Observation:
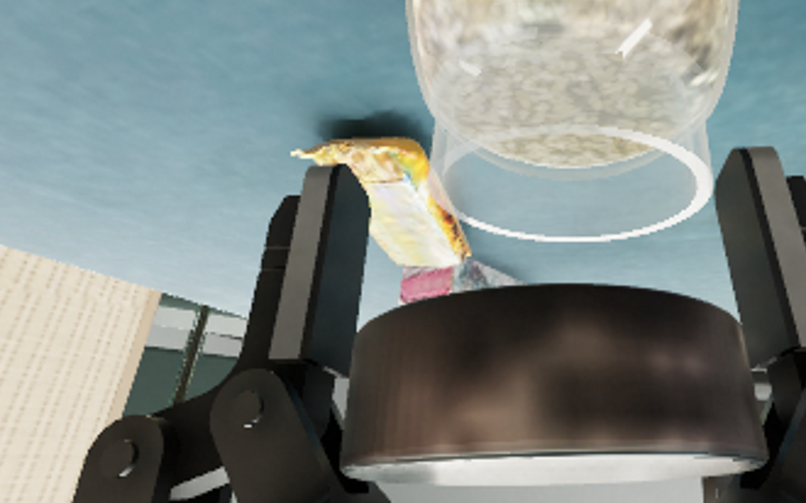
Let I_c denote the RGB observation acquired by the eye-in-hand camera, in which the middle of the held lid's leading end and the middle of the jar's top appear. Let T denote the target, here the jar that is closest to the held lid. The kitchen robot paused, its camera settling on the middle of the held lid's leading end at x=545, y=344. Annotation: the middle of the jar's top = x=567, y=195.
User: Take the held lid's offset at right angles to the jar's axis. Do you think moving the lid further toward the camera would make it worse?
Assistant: Yes
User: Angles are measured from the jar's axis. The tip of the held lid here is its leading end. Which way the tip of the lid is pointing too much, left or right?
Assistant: It points too much to the left.
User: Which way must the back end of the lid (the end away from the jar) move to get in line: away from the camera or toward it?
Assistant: Away from the camera
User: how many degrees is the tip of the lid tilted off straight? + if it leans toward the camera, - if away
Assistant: -4.0°
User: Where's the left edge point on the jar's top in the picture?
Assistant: x=428, y=193
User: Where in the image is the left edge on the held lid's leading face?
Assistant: x=362, y=350
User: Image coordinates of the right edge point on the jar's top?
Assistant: x=710, y=197
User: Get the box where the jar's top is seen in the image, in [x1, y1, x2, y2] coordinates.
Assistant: [427, 124, 713, 241]
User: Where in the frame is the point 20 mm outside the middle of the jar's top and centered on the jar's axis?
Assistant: x=567, y=287
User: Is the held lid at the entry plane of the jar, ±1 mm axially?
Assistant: No
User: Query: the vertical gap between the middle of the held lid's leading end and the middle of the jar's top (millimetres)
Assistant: 32.8
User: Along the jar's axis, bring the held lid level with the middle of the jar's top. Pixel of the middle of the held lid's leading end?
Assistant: x=548, y=176
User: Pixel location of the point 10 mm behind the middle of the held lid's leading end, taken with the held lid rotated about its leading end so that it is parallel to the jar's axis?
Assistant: x=544, y=407
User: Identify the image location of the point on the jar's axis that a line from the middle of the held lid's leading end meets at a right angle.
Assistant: x=567, y=354
